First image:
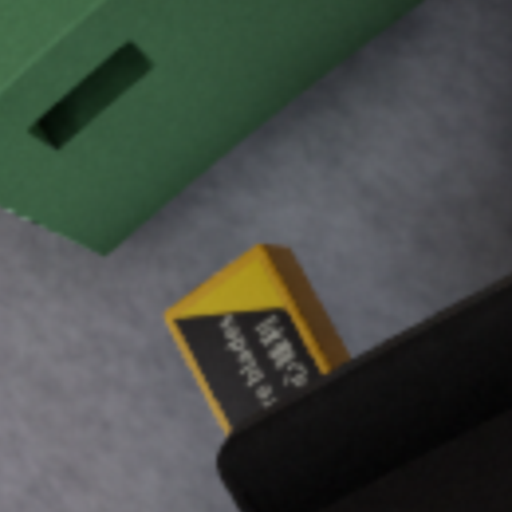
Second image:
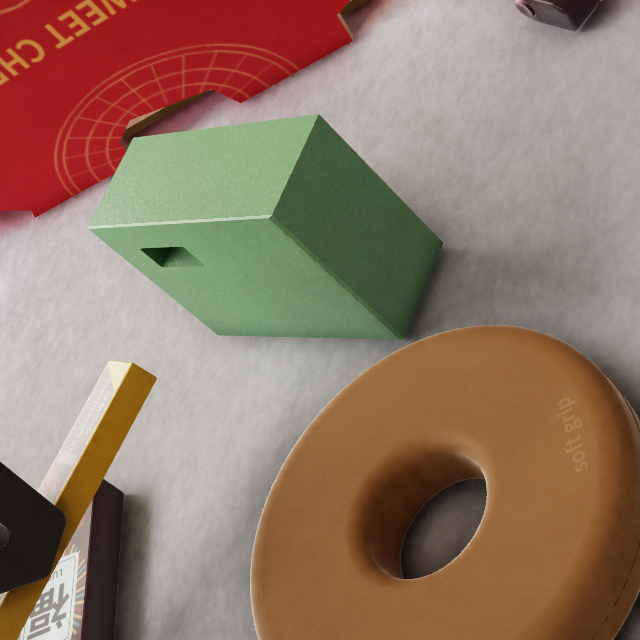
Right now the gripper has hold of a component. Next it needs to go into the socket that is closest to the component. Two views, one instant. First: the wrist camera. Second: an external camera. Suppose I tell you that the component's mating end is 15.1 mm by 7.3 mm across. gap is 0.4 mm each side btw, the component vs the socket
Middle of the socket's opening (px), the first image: [91, 96]
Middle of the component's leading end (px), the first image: [224, 278]
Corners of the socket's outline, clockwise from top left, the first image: [25, 131], [130, 39], [156, 65], [57, 151]
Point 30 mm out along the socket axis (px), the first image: [231, 281]
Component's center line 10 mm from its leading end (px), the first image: [265, 353]
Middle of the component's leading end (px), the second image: [133, 368]
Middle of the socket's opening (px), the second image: [171, 257]
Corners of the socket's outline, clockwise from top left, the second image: [138, 248], [182, 246], [205, 266], [161, 267]
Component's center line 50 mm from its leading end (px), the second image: [26, 565]
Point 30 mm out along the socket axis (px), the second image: [117, 367]
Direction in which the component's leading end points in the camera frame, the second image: [0.44, -0.87, 0.23]
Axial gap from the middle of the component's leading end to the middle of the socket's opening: 27 mm
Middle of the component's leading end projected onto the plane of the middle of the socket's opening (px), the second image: [182, 268]
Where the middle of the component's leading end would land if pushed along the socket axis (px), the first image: [101, 115]

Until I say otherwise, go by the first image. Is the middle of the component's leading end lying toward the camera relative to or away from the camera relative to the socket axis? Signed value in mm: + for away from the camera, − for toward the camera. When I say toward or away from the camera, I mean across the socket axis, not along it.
5

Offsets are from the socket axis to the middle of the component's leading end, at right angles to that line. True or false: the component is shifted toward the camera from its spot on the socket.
False

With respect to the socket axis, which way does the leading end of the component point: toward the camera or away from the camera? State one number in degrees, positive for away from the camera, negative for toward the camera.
-4

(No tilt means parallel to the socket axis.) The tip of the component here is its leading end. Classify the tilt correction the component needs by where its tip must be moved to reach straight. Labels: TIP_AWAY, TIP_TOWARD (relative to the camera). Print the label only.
TIP_AWAY

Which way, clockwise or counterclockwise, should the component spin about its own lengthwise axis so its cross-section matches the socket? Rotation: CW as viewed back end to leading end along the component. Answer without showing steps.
Clockwise

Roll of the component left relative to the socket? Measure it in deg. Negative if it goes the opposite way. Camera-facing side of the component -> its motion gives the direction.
14

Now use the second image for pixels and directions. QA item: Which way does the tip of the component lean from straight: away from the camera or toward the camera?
The tip leans 9° toward the camera.

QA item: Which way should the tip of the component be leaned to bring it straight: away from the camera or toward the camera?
The tip should be leaned 9° away from the camera.
